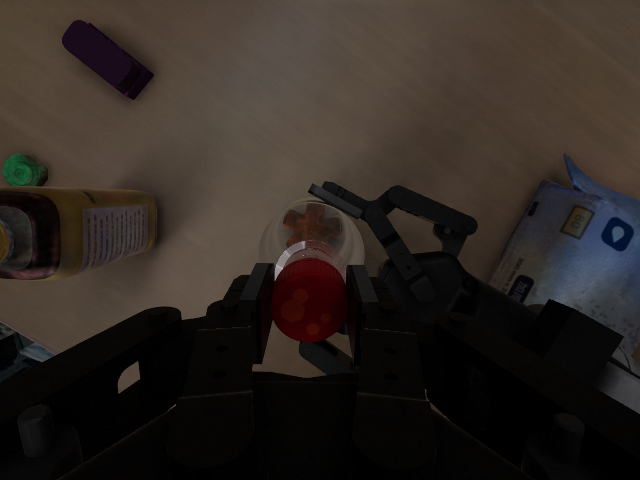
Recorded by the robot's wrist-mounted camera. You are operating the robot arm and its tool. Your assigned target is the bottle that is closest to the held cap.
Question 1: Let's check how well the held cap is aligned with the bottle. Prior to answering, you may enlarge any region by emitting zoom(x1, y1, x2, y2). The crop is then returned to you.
zoom(240, 220, 370, 350)
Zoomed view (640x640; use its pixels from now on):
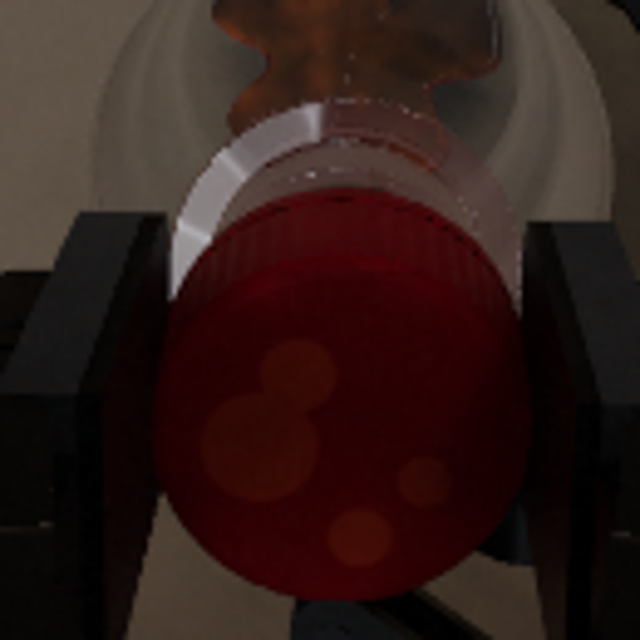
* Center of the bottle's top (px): [344, 310]
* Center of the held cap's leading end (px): [343, 355]
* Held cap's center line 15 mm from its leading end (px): [343, 435]
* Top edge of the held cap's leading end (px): [342, 185]
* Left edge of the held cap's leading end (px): [163, 356]
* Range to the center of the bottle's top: 17.1 cm
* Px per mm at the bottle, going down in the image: 11.5
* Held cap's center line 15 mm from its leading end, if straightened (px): [344, 404]
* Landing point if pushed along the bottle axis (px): [342, 337]
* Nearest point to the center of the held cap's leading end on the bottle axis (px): [344, 328]

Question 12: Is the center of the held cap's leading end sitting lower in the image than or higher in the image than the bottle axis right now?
Lower

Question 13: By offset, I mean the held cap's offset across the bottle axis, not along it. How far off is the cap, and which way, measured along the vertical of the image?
2.3 mm toward the bottom

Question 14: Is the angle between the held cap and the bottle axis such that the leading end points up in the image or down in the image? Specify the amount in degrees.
Up, 10 degrees

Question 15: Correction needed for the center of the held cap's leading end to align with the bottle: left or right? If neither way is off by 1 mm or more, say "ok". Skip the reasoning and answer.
ok
